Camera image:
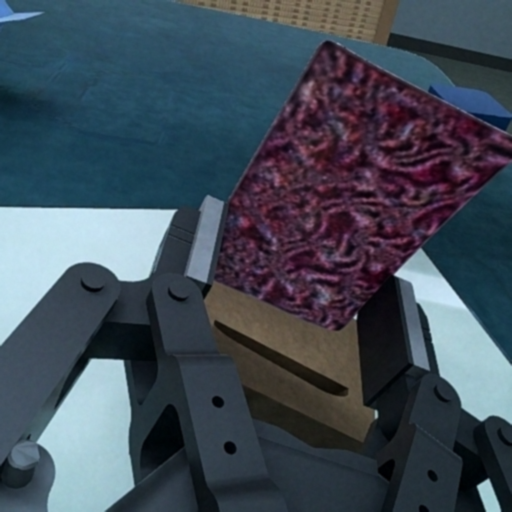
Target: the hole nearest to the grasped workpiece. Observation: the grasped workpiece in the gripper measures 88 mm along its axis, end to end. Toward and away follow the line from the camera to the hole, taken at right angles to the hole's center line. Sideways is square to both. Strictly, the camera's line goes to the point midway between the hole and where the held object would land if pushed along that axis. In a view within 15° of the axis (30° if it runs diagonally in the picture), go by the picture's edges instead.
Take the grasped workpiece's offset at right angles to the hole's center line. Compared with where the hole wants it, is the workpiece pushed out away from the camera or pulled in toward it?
Pulled in
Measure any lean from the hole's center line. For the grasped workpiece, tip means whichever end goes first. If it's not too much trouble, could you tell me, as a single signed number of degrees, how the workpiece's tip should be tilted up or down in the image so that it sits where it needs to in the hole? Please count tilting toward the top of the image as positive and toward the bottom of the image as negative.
+8°
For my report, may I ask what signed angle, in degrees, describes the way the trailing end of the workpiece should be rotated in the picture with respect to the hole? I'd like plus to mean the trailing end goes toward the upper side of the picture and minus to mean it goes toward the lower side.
-8°
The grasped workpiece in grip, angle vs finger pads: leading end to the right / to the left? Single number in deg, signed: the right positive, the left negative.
0
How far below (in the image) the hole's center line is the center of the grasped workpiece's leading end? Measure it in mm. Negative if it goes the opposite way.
-20.2
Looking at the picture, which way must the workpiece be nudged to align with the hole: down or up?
Down
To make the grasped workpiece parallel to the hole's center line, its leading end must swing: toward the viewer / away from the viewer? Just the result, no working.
Toward
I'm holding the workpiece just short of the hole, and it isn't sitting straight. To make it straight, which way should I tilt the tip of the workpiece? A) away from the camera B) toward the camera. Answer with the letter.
B
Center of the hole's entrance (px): (283, 363)
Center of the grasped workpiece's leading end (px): (267, 302)
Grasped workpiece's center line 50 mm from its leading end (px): (345, 204)
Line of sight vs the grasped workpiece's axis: 44°
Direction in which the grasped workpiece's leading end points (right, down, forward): [-0.42, 0.60, 0.68]
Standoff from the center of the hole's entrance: 17.4 mm
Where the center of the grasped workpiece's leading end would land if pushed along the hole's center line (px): (239, 325)
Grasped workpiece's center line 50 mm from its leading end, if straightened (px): (369, 219)
